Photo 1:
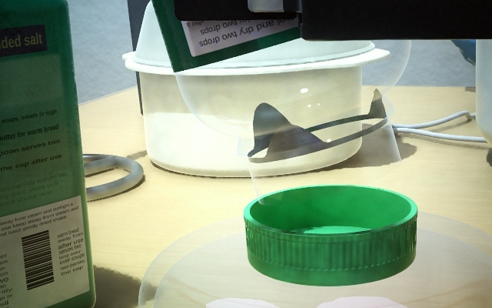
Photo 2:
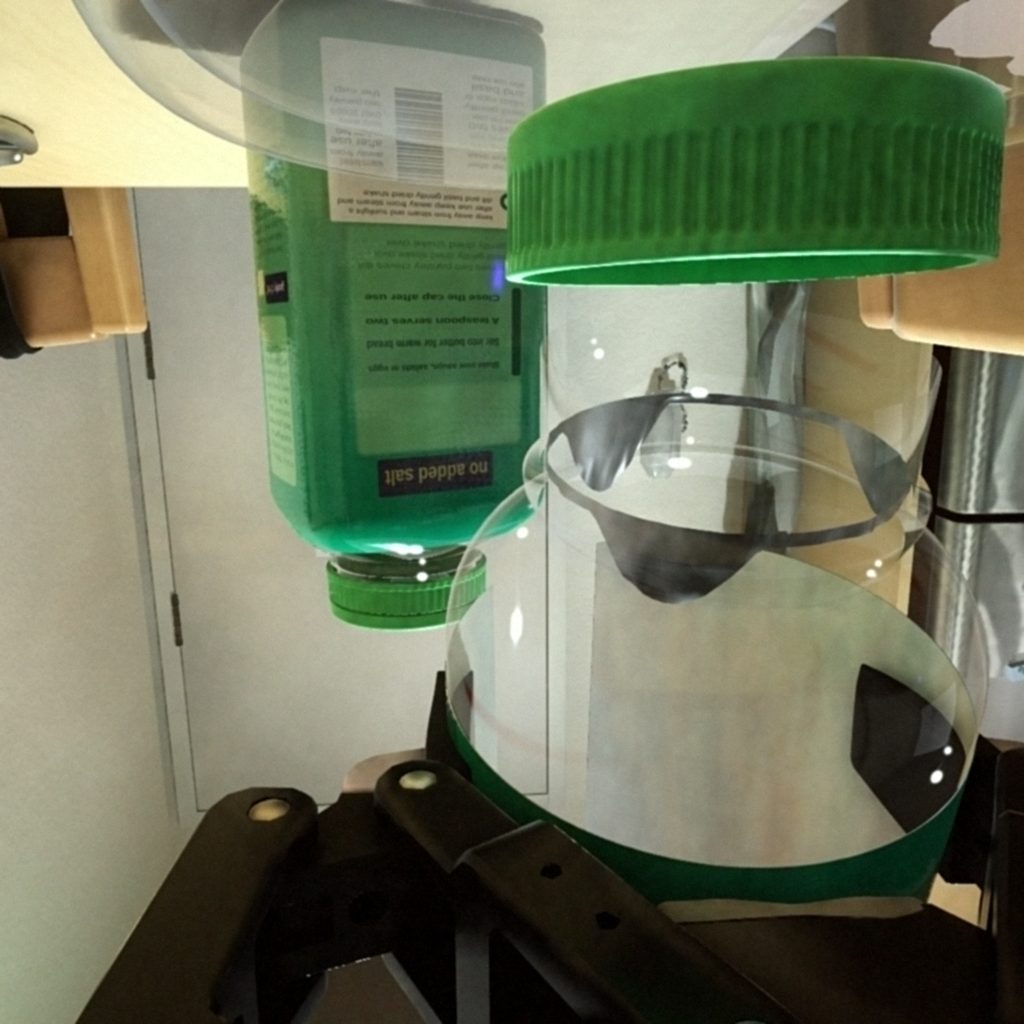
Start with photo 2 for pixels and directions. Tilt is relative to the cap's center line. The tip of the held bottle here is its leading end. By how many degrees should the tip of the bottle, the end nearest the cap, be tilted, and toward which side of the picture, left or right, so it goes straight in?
3.6° to the left
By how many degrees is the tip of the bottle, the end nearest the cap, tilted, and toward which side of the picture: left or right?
3.6° to the right
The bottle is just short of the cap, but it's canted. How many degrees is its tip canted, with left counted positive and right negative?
-3.6°
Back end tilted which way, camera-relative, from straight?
Away from the camera.
